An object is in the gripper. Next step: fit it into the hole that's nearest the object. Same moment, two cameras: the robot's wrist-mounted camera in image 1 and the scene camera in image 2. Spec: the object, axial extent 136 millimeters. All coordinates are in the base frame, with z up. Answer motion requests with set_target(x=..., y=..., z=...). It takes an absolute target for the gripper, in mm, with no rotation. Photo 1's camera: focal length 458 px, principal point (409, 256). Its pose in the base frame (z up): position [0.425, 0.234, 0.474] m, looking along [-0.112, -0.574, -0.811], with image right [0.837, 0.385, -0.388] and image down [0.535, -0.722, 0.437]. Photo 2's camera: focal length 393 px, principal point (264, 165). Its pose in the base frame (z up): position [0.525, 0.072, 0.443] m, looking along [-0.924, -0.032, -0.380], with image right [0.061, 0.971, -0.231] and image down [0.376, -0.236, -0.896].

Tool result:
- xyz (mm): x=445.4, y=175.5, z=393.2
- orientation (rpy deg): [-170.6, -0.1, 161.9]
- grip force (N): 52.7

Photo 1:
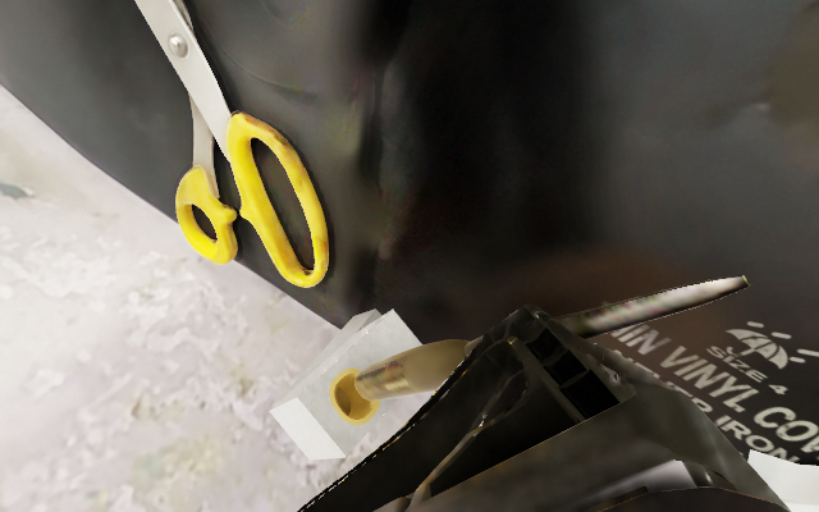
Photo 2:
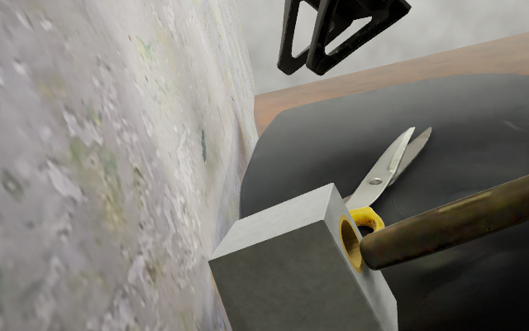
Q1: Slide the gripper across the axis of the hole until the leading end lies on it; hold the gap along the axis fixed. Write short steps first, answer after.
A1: Now at x=445.4, y=175.5, z=393.2
Move by x=-0.9, y=-1.6, z=5.6
x: 445.4 - 0.9 = 444.5
y: 175.5 - 1.6 = 173.9
z: 393.2 + 5.6 = 398.8
Final answer: set_target(x=444.5, y=173.9, z=398.8)
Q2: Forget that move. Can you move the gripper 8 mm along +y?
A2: set_target(x=445.4, y=183.5, z=393.2)
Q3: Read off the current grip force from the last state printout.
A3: 52.7 N
